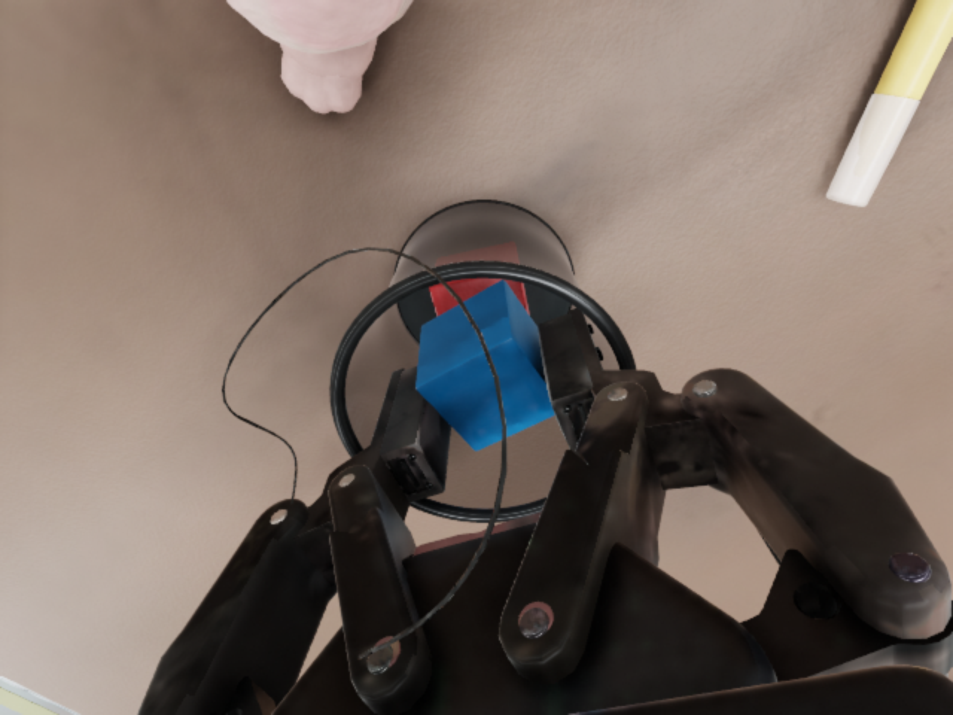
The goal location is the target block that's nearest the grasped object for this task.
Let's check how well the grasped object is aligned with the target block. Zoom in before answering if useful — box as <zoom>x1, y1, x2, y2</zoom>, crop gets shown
<zoom>360, 210, 550, 400</zoom>
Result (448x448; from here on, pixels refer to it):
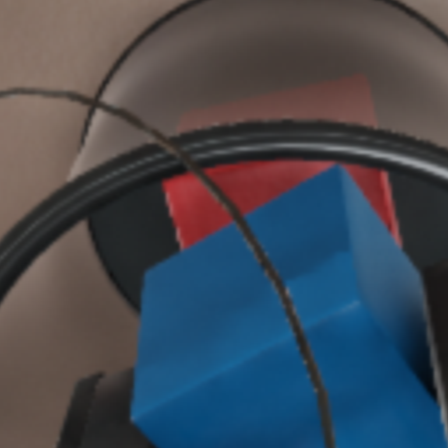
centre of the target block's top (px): (291, 256)
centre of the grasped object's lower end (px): (300, 295)
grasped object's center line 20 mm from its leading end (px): (307, 377)
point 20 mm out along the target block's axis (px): (289, 312)
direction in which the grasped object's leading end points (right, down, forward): [-0.03, -0.61, 0.79]
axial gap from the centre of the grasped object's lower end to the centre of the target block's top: 15.1 mm
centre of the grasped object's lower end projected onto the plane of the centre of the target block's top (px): (300, 254)
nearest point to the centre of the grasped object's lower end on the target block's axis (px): (290, 298)
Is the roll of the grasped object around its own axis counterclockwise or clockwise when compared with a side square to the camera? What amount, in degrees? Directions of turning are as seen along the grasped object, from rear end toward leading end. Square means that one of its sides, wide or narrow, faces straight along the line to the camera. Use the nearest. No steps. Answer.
counterclockwise, 28°
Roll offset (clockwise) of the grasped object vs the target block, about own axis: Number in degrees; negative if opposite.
-20
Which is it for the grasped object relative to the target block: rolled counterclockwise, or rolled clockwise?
counterclockwise
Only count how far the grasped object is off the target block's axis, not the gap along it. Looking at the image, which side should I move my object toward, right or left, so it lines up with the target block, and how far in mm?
Left, 1.6 mm
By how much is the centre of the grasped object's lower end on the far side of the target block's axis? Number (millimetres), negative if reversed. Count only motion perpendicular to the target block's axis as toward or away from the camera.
-0.4
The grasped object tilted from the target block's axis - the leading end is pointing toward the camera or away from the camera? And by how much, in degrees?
toward, 8°
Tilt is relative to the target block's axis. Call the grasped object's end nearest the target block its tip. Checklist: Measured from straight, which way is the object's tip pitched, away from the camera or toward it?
The tip is pitched 8° toward the camera.
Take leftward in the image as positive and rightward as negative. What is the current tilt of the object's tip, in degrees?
3°
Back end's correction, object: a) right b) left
b
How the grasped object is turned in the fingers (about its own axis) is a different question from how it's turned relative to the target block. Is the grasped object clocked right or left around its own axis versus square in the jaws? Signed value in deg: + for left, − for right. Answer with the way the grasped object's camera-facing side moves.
11
